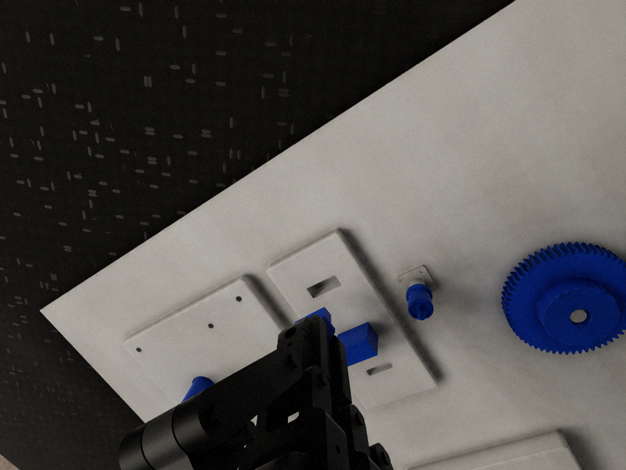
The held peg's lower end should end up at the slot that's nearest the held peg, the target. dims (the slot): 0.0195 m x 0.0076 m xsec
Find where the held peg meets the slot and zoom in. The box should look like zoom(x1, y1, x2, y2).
zoom(250, 250, 350, 350)
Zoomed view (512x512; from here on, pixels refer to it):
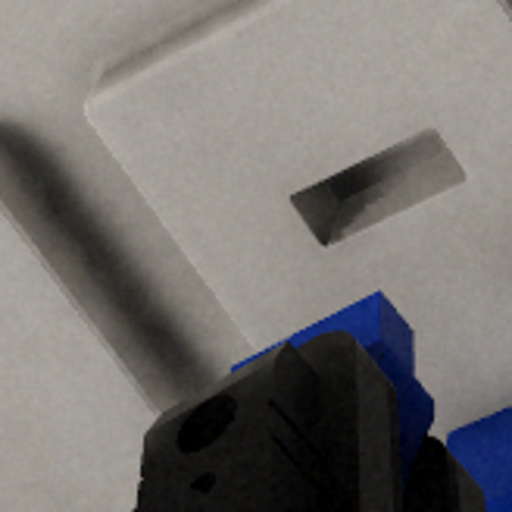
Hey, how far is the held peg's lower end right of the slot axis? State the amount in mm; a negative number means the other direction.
-0.9
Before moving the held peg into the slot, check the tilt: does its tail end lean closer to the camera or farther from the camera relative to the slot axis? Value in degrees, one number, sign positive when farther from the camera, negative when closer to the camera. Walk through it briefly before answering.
Leading end at (321, 349)
10 mm back along its center line: (318, 416)
If it were straight, that would be at (303, 410)
The difference has a component of 2.6 px farther from the camera
At about 8.3 px/mm, that's 2.6 / 8.3 = 0.3 mm
Its tail end leans asin(0.3 / 10) = 2° that way, so its leading end points closer to the camera
Answer: +2
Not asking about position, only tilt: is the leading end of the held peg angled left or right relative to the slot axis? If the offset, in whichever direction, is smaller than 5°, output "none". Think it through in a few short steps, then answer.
Leading end at (321, 349)
10 mm back along its center line: (318, 416)
If it were straight, that would be at (303, 410)
The difference has a component of 15.9 px right
At about 10.3 px/mm, that's 15.9 / 10.3 = 1.5 mm
Its tail end leans asin(1.5 / 10) = 9° that way, so its leading end points left
Answer: left
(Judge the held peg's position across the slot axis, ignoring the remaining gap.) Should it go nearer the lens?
Yes
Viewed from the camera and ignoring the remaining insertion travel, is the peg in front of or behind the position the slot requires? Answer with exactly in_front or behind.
behind
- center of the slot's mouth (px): (377, 189)
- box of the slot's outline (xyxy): [288, 126, 469, 249]
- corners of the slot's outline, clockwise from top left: (288, 197), (433, 126), (469, 180), (324, 249)
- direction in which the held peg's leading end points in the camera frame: [0.03, -0.46, 0.89]
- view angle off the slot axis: 32°
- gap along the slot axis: 24.5 mm
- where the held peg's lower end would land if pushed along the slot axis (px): (359, 221)
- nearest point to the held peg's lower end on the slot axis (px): (341, 314)
